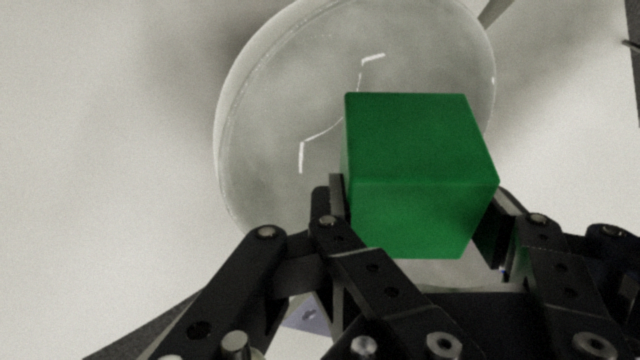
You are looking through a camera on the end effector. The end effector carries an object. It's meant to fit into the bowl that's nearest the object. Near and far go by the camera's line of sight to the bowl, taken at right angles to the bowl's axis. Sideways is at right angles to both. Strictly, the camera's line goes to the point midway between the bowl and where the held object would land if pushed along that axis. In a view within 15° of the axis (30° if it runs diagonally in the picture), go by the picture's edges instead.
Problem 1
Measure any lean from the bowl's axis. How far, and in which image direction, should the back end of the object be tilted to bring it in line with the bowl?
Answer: 23° to the right
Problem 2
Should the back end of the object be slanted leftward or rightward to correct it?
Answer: It should be slanted rightward.
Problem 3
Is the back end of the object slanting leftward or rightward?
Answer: It slants leftward.
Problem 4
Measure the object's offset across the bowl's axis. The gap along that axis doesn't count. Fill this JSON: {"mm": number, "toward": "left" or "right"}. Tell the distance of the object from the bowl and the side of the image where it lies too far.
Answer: {"mm": 13.0, "toward": "right"}
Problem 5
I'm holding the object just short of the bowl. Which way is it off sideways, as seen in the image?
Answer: Right.
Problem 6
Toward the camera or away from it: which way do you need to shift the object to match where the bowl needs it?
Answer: Away
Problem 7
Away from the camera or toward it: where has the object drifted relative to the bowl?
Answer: Toward it
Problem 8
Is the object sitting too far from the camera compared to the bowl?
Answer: No
